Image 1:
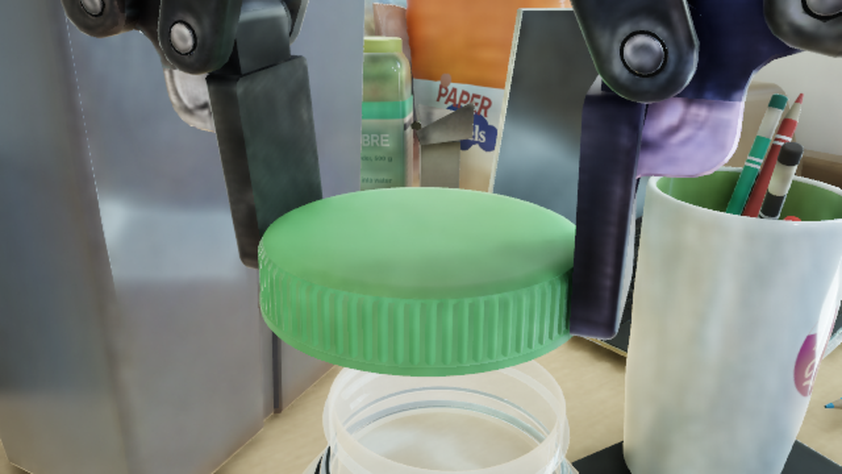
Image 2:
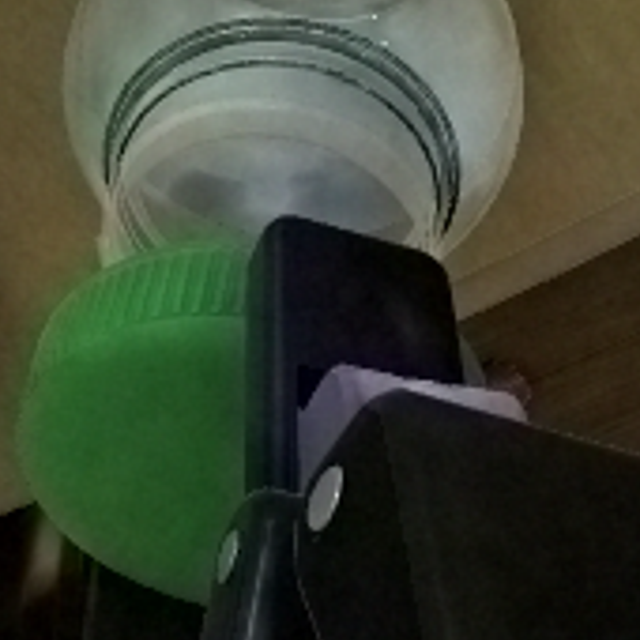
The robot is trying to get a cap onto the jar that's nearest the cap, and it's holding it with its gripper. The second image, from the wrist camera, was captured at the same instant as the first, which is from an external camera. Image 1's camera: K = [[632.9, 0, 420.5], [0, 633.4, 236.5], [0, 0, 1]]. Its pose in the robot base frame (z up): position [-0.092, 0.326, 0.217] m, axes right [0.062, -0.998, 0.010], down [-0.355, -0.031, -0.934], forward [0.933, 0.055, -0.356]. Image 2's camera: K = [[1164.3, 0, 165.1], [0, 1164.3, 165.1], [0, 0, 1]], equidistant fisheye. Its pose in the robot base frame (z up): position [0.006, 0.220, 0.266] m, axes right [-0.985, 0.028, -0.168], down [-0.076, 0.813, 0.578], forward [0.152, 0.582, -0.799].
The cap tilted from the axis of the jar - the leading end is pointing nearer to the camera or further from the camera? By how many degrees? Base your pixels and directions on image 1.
nearer, 0.8°
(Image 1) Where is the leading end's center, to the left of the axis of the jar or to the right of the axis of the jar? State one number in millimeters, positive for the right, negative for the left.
-4.9
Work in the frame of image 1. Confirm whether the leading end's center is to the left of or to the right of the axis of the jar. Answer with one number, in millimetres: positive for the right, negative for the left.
-4.9
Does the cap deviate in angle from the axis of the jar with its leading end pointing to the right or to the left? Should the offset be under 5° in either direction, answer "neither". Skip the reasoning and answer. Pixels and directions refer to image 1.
neither
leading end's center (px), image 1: (423, 289)
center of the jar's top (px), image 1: (446, 392)
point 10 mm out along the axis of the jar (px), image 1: (447, 349)
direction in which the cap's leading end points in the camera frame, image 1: [-0.01, 0.94, 0.34]
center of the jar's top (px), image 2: (265, 270)
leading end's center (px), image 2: (257, 417)
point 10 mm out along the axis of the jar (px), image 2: (258, 318)
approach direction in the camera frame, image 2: [0.17, -0.58, 0.80]
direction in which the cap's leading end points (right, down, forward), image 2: [0.18, -0.58, 0.80]
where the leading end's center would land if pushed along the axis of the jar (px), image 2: (275, 296)
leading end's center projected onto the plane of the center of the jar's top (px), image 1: (422, 395)
